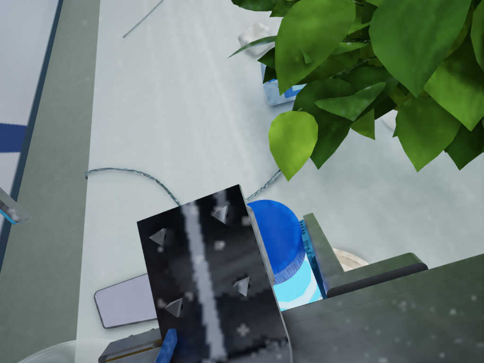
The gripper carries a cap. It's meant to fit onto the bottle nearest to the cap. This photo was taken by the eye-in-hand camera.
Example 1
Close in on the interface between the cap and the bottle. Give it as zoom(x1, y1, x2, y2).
zoom(220, 170, 370, 320)
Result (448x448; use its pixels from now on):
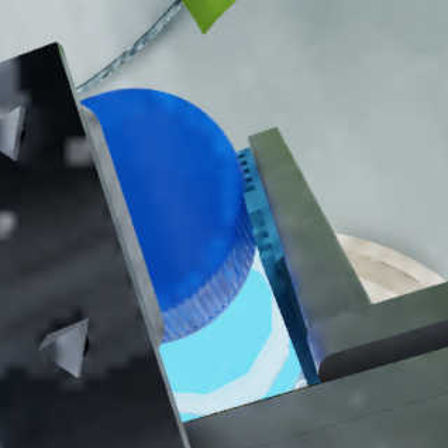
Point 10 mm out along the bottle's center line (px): (177, 293)

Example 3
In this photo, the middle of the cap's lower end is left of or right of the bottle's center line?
Left
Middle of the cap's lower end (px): (147, 233)
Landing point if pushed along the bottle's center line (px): (171, 266)
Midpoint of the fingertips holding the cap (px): (151, 231)

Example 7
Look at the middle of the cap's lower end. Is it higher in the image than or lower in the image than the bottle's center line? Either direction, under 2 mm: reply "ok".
Higher
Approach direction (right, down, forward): [0.31, 0.50, 0.81]
